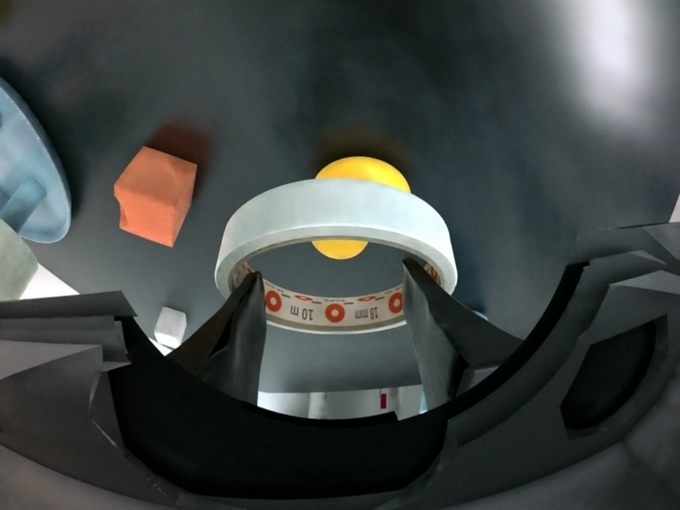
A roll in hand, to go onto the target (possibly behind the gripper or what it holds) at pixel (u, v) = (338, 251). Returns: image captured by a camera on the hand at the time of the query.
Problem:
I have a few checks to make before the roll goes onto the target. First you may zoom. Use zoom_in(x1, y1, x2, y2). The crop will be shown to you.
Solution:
zoom_in(180, 60, 540, 420)
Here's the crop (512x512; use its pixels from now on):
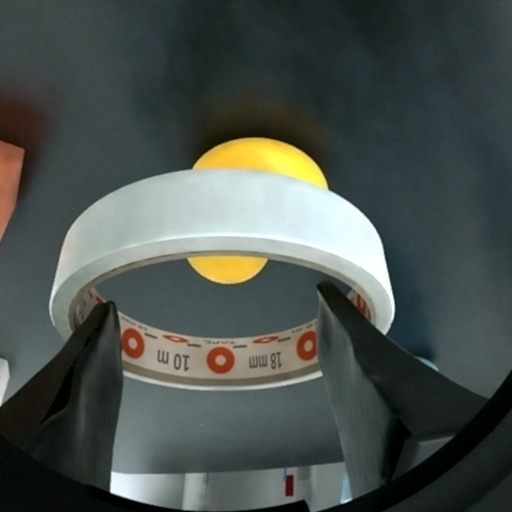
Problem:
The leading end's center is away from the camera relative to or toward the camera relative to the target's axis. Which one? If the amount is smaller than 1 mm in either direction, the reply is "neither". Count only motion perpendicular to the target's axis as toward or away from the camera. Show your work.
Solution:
Leading end at x=222, y=280, target at x=225, y=272
Gap along the axis ≈ 7.7 mm
Pushed straight on, it lands at x=224, y=259
Its miss has a component of 13.2 px toward the camera
Scale that way ≈ 2.13 px/mm
Offset = 13.2 / 2.13 = 6.2 mm
Answer: Toward
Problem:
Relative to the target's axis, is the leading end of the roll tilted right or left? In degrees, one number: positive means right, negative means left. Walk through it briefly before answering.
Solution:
Leading end at x=222, y=280
10 mm back along its center line: x=222, y=312
If it were straight, that would be at x=219, y=310
The difference has a component of 2.6 px right
At about 3.73 px/mm, that's 2.6 / 3.73 = 0.7 mm
Its rear end leans asin(0.7 / 10) = 4° that way, so its leading end points left
Answer: -4
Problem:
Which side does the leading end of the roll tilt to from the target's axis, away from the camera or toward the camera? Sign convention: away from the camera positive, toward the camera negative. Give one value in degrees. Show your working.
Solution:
If it were straight, the roll would be seen about 53° from end-on
It's seen about 58° from end-on
Its rear end leans 58 - 53 = 5° away from the camera, so its leading end points toward the camera
Answer: -5
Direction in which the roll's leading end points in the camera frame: [0.00, -0.85, 0.53]
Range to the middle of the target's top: 13.9 cm
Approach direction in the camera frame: [0.07, -0.79, 0.61]
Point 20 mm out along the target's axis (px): x=220, y=329
